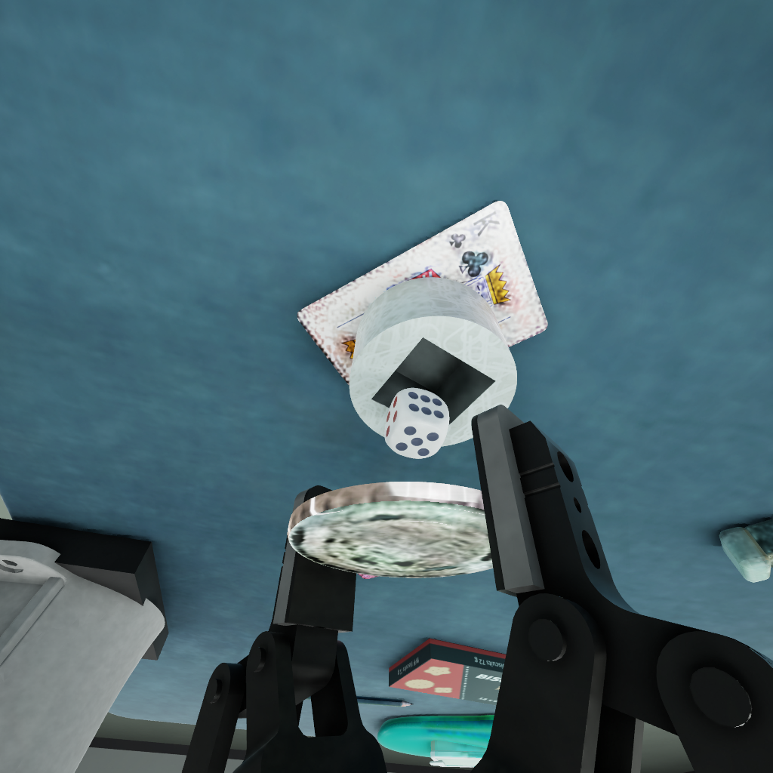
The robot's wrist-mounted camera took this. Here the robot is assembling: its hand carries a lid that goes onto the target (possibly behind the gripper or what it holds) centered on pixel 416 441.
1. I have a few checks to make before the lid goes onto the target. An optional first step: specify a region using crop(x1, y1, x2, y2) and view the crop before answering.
crop(220, 340, 590, 710)
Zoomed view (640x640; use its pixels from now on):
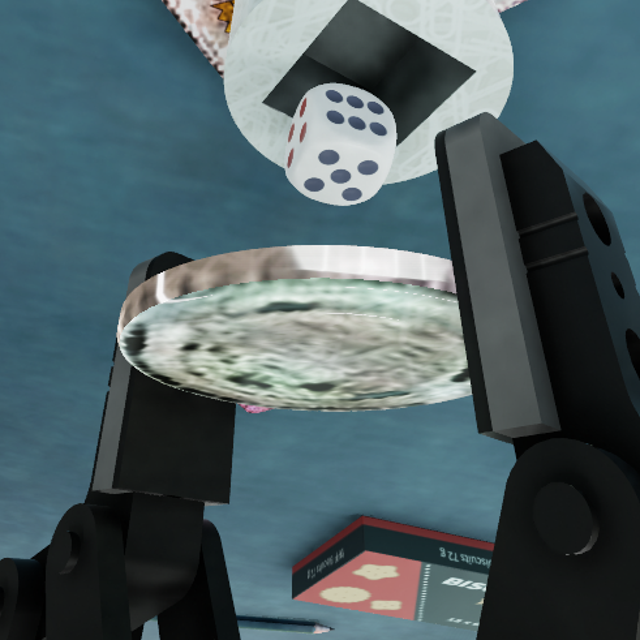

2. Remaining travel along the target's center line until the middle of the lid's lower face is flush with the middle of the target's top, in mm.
32.1 mm

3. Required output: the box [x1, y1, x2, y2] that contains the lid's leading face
[121, 245, 534, 389]

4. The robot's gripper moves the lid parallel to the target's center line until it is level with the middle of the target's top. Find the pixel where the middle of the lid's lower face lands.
(321, 175)

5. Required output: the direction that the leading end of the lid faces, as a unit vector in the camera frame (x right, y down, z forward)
[0.03, -0.78, 0.63]

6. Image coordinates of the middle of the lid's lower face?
(324, 334)

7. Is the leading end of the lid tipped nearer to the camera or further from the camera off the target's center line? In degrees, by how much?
12° nearer

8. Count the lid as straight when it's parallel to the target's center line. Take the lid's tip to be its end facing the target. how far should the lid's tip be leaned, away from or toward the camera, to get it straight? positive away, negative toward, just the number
+12°

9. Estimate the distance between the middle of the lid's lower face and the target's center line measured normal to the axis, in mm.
3.5
